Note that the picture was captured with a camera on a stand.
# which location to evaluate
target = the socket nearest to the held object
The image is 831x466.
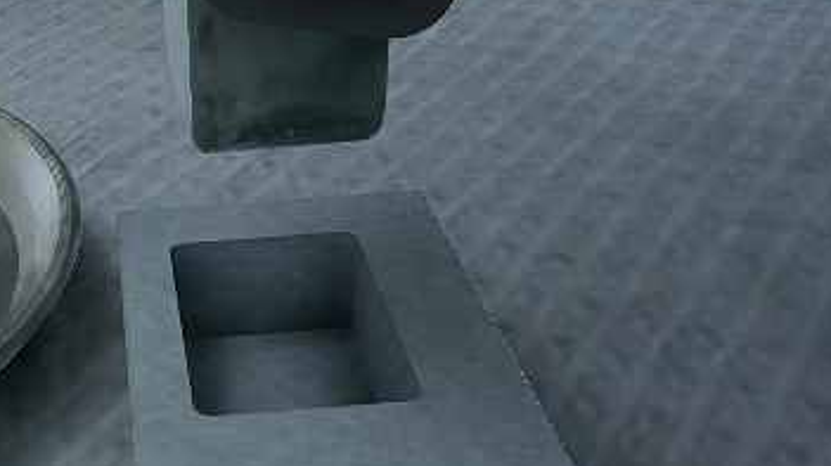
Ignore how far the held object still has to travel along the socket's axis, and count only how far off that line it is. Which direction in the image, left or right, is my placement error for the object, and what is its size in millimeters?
Left, 2.2 mm
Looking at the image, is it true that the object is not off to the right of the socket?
Yes
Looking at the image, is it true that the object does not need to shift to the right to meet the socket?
No
